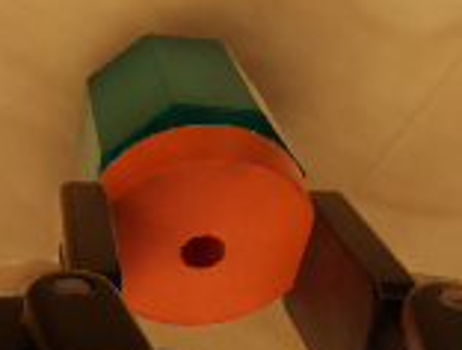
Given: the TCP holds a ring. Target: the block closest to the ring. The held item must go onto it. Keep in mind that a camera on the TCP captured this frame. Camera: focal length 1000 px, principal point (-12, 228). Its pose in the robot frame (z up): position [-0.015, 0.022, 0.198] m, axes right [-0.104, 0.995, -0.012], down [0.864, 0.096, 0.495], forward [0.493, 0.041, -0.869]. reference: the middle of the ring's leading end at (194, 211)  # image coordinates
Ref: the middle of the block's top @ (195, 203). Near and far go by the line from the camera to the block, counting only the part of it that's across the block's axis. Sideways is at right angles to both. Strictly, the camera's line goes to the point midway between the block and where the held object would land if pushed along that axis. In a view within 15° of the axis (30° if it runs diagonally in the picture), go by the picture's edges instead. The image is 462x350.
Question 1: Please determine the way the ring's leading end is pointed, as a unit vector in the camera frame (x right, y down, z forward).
[0.02, -0.66, 0.75]

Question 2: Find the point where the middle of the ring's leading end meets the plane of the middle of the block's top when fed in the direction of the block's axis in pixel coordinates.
(184, 182)

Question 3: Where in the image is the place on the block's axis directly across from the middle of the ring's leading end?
(205, 232)

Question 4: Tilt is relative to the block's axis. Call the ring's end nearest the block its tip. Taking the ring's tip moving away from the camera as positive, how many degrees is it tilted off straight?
-10.5°

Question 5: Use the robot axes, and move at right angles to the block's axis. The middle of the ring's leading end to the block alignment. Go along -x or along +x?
+x

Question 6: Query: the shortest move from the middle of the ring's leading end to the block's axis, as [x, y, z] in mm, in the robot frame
[3.9, 2.7, 0.0]

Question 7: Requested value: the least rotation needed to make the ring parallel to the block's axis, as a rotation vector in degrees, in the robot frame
[1, -12, 0]

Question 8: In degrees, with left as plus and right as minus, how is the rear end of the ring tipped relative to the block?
+5.0°

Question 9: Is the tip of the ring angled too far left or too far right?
Too far right

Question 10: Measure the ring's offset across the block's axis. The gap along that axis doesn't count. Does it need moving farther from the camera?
Yes.

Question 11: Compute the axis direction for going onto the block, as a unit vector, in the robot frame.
[0.00, 0.00, -1.00]
